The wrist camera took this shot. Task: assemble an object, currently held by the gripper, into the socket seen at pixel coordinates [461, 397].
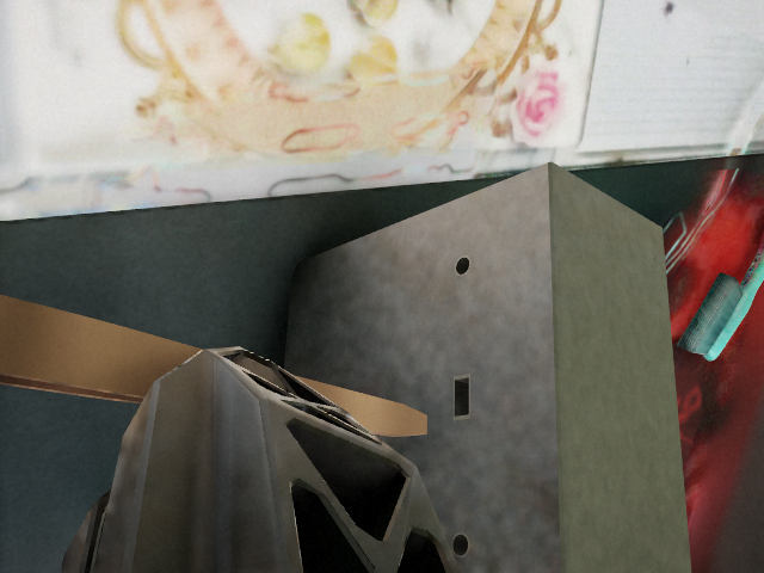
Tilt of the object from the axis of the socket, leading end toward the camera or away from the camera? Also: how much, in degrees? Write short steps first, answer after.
Leading end at (422, 425)
50 mm back along its center line: (152, 371)
If it were straight, that would be at (155, 370)
The difference has a component of 2.7 px away from the camera
At about 3.3 px/mm, that's 2.7 / 3.3 = 0.8 mm
Its tail end leans asin(0.8 / 50) = 1° that way, so its leading end points toward the camera
=> Toward, 1 degree

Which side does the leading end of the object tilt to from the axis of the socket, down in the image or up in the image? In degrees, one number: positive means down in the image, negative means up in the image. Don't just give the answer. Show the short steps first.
Leading end at (422, 425)
50 mm back along its center line: (152, 371)
If it were straight, that would be at (155, 370)
The difference has a component of 2.4 px down in the image
At about 7.68 px/mm, that's 2.4 / 7.68 = 0.3 mm
Its tail end leans asin(0.3 / 50) = 0° that way
=> 0

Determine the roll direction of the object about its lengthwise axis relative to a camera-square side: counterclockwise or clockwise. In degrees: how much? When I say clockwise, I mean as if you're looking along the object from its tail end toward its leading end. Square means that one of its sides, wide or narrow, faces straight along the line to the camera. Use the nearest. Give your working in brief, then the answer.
Across its leading end, its midline runs from (421, 436) to (422, 414)
Square to the camera, that would run from (420, 436) to (424, 414)
So it's rolled about 15° counterclockwise
=> Counterclockwise, 15 degrees

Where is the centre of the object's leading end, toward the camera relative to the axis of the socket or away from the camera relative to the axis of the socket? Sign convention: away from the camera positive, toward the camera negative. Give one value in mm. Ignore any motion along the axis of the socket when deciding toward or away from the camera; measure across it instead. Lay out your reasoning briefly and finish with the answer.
Leading end at (422, 425), socket at (461, 397)
Gap along the axis ≈ 15.6 mm
Pushed straight in, it lands at (481, 437)
Its miss has a component of 27.5 px toward the camera
Scale that way ≈ 3.97 px/mm
Offset = 27.5 / 3.97 = 6.9 mm
=> -6.9

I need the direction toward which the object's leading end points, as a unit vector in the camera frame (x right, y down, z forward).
[0.75, 0.25, 0.62]

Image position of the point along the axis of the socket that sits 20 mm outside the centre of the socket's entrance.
(385, 378)

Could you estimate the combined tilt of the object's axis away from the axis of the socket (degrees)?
1 degree
